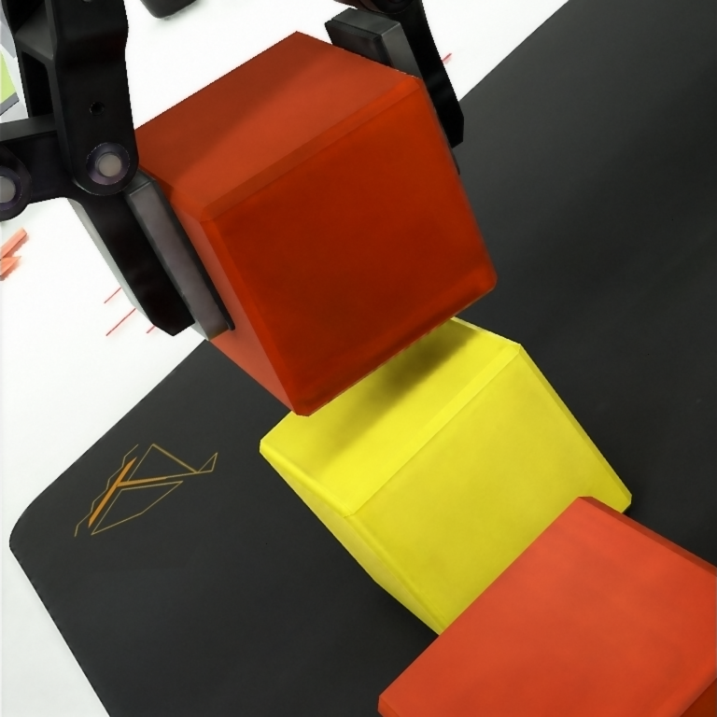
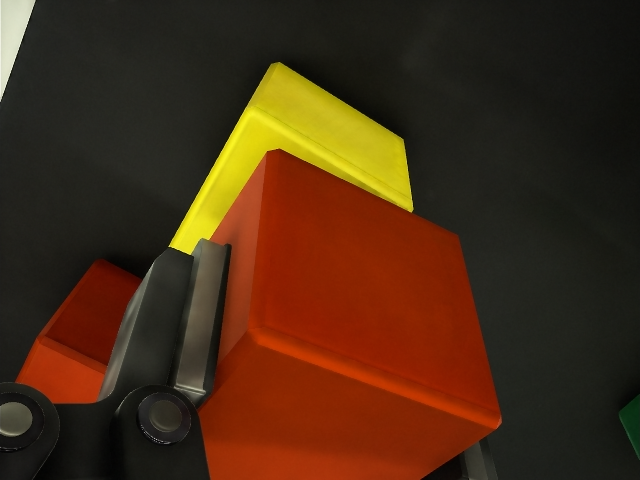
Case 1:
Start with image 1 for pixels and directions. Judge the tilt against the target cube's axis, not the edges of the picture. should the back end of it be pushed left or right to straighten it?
left
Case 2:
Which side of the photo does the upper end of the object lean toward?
The right.
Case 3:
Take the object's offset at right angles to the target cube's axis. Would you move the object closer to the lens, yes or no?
Yes
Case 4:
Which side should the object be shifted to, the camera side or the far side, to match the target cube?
The camera side, 7.1 mm.
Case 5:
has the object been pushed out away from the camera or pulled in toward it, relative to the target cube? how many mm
pushed out away from the camera, 7.1 mm
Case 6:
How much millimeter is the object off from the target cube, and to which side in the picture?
5.5 mm to the right
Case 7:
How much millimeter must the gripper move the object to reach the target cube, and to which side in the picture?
5.5 mm to the left
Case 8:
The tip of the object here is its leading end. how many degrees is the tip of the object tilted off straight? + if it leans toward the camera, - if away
-8°
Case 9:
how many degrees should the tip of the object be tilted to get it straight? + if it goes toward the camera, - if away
+8°
